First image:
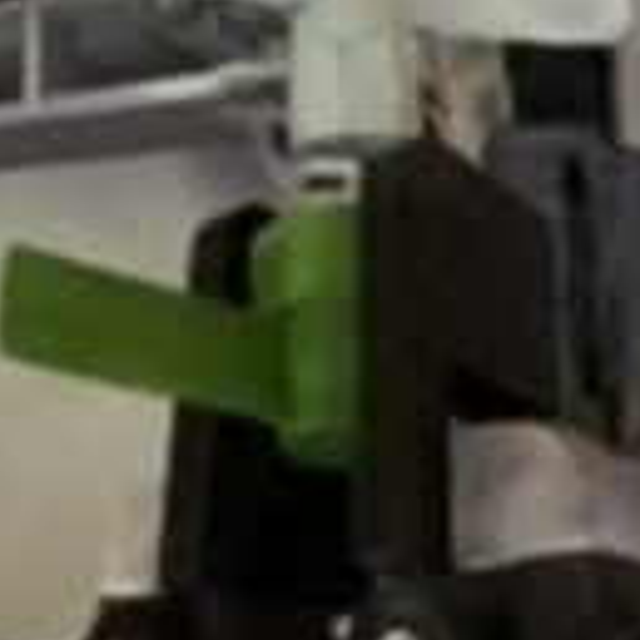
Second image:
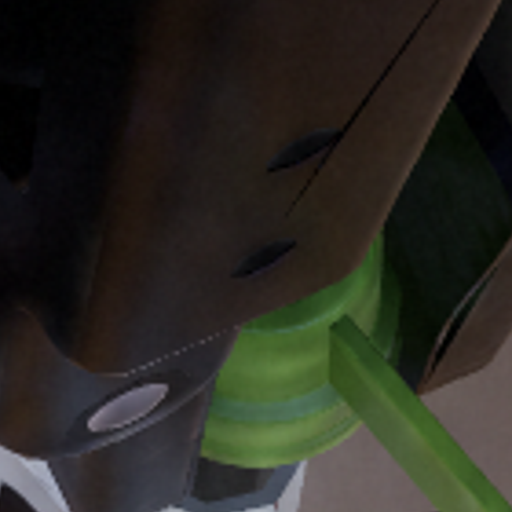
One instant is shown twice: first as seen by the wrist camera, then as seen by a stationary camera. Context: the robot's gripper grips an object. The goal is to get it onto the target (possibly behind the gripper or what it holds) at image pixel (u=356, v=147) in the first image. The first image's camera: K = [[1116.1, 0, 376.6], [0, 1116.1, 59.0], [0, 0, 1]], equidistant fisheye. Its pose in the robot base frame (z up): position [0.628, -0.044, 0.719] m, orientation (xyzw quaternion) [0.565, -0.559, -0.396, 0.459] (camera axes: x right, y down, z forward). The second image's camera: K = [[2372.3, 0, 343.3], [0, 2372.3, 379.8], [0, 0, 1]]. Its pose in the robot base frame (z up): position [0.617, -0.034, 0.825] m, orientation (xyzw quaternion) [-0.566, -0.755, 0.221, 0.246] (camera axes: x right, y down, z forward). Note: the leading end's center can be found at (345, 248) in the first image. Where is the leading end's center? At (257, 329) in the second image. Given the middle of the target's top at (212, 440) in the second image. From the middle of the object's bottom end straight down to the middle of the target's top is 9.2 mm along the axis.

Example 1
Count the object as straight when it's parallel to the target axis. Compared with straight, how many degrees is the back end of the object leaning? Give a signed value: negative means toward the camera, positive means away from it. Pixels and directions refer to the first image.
-23°
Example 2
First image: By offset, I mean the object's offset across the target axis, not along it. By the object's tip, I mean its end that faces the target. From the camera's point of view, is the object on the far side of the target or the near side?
The far side
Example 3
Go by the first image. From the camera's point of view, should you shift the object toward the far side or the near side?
The near side
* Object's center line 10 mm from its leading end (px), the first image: (350, 344)
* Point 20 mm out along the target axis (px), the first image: (369, 361)
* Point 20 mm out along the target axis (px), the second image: (239, 240)
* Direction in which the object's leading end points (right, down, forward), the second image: [-0.04, 0.27, 0.96]
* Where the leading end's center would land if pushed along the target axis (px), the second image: (244, 417)
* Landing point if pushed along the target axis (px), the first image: (339, 153)
